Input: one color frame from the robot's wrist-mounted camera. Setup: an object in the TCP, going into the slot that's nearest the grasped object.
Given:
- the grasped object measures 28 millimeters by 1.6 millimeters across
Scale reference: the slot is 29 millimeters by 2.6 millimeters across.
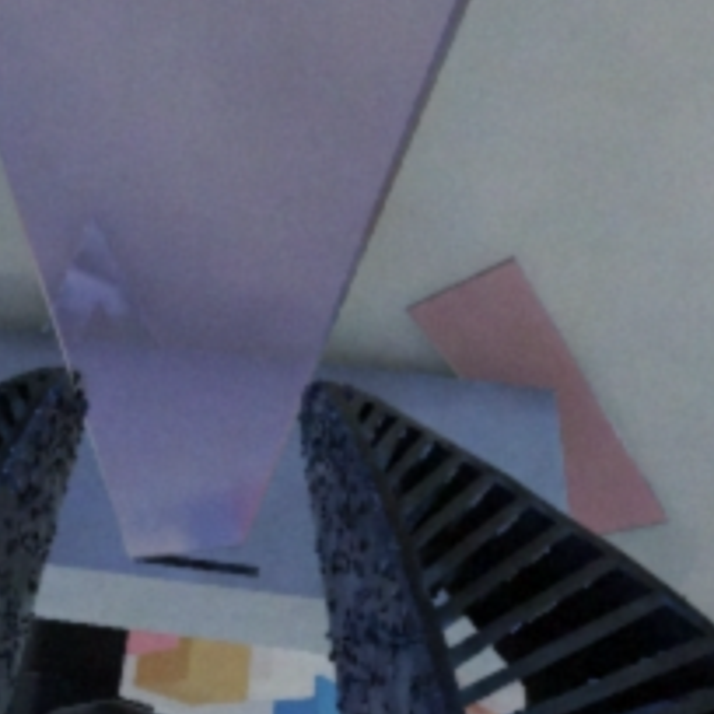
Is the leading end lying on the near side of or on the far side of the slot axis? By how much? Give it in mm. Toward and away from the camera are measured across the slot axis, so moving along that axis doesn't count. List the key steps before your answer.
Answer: Leading end at x=185, y=551, slot at x=195, y=564
Gap along the axis ≈ 11.4 mm
Pushed straight in, it lands at x=184, y=568
Its miss has a component of 5.6 px to the near side
Scale that way ≈ 3.44 px/mm
Offset = 5.6 / 3.44 = 1.6 mm
Answer: 1.6 mm to the near side

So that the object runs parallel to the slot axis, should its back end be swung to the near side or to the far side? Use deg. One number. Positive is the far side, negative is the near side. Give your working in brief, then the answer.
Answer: If it were straight, the object would be seen about 24° from end-on
It's seen about 13° from end-on
Its back end leans 24 - 13 = 11° to the near side, so its leading end points to the far side
Answer: +11

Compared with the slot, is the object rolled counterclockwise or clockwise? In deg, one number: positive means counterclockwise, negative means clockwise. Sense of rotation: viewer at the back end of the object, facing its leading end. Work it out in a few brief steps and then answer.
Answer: Across its leading end, its midline runs from x=130, y=558 to x=240, y=544
Matched to the slot, that would run from x=130, y=544 to x=240, y=558
So it's rolled about 15° counterclockwise
Answer: +15

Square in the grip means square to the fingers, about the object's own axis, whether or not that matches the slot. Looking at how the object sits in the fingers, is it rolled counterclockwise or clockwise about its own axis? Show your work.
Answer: Across its leading end, its midline runs from x=130, y=558 to x=240, y=544
Square in the fingers, that would run from x=130, y=548 to x=241, y=554
So it's rolled about 11° counterclockwise
Answer: counterclockwise
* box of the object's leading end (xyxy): [130, 541, 241, 561]
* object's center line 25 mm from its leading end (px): x=187, y=526
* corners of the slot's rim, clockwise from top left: x=142, y=553, x=249, y=566, x=249, y=575, x=141, y=561
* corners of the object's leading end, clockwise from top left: x=130, y=555, x=240, y=541, x=241, y=547, x=130, y=561
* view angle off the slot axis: 23°
